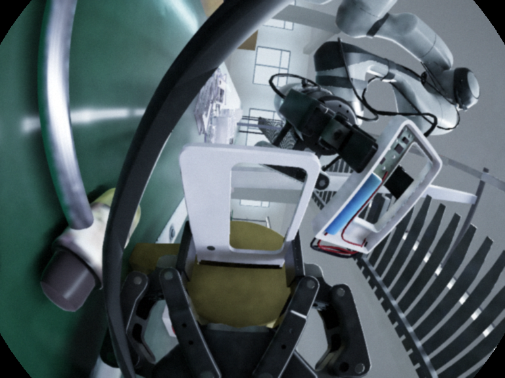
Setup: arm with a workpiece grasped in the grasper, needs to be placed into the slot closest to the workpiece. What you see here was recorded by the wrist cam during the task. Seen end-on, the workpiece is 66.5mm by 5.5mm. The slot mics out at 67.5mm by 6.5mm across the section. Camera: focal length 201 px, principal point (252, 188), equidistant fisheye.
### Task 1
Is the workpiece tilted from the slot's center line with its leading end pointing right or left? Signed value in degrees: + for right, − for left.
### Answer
0.9
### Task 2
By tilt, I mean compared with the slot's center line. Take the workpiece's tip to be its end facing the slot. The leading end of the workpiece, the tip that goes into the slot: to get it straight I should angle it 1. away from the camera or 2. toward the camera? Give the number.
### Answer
2
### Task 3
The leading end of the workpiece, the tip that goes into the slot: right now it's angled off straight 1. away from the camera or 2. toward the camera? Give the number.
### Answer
1
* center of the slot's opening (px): (240, 264)
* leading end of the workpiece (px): (240, 262)
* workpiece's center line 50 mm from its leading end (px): (244, 221)
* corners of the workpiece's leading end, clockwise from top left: (198, 256), (281, 261), (282, 266), (197, 261)
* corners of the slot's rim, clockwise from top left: (198, 257), (281, 262), (282, 269), (197, 264)
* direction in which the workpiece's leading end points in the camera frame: [-0.09, 0.77, 0.64]
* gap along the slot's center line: 3.1 mm
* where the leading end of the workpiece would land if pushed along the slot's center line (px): (240, 264)
